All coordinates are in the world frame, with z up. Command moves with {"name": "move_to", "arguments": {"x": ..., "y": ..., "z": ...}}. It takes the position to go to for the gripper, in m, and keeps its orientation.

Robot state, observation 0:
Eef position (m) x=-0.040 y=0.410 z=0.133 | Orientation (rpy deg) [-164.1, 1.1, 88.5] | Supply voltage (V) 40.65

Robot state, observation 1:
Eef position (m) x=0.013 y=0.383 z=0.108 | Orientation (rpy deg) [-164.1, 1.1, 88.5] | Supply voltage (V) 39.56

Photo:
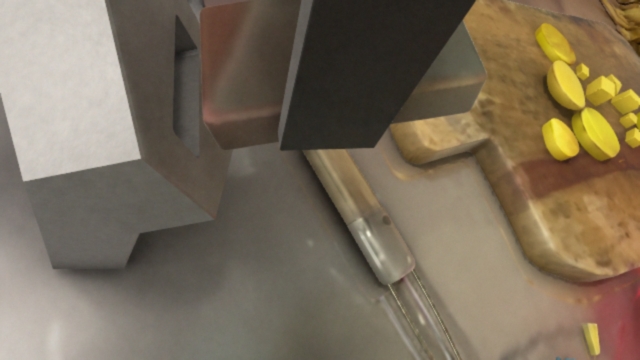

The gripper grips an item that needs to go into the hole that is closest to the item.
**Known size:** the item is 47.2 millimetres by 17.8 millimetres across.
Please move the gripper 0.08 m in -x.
{"name": "move_to", "arguments": {"x": -0.067, "y": 0.383, "z": 0.108}}

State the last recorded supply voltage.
39.56 V

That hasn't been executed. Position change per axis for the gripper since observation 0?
x=0.053 y=-0.027 z=-0.025
